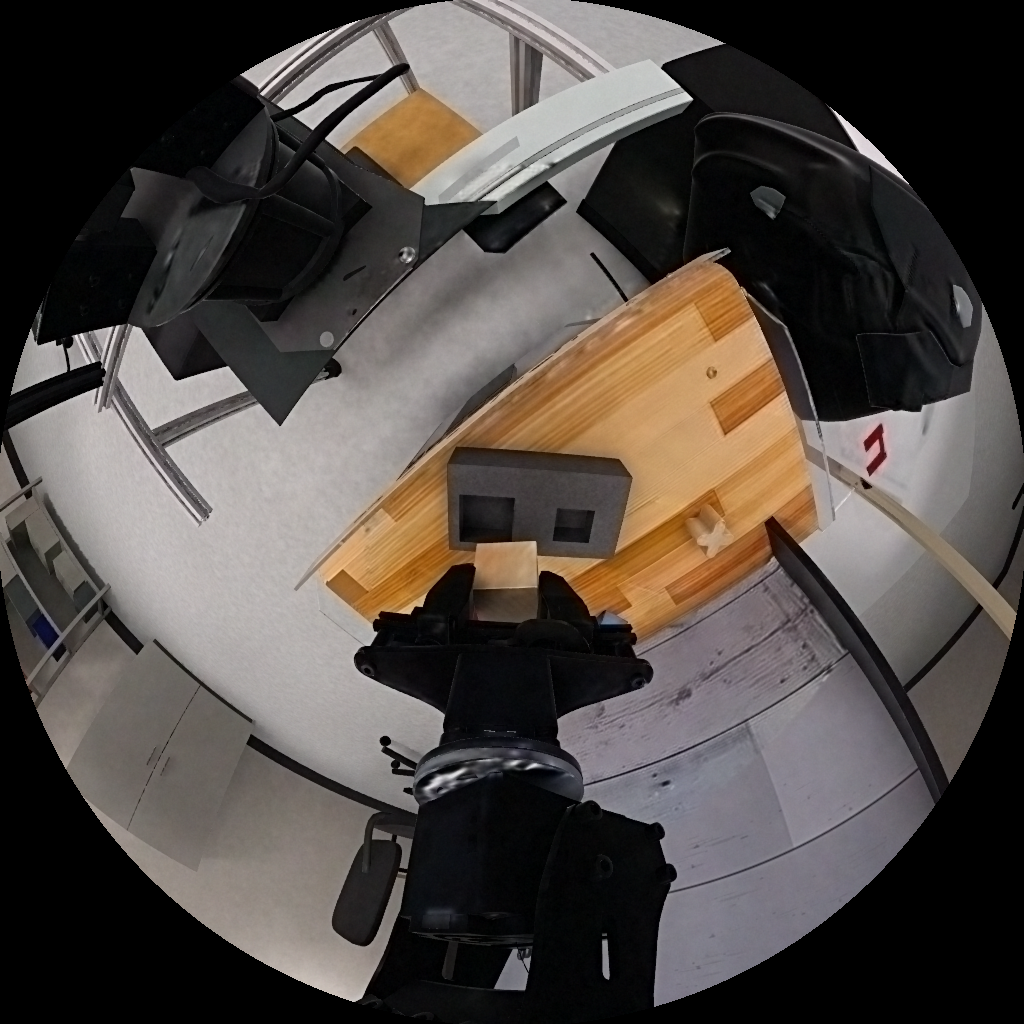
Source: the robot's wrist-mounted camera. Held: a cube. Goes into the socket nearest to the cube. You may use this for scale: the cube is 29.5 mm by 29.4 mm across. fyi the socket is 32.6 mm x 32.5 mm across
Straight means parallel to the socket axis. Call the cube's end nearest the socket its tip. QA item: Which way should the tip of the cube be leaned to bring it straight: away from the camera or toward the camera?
The tip should be leaned 10° away from the camera.
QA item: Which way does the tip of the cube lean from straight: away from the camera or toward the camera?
The tip leans 10° toward the camera.
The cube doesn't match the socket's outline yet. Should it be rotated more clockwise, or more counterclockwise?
It should be rotated more clockwise.
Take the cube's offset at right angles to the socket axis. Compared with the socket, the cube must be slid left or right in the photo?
Left
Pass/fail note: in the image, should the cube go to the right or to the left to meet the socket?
To the left
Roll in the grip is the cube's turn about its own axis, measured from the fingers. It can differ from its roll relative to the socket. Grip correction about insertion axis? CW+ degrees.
+8°
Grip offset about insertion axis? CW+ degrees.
-8°
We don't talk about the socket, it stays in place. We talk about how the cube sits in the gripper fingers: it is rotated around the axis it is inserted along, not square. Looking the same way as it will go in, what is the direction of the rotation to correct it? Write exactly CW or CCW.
CW
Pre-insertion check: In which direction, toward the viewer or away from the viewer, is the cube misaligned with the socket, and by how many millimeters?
Away from the viewer, 3.0 mm
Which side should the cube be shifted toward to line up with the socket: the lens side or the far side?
the lens side
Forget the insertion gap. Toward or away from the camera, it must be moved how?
Toward the camera
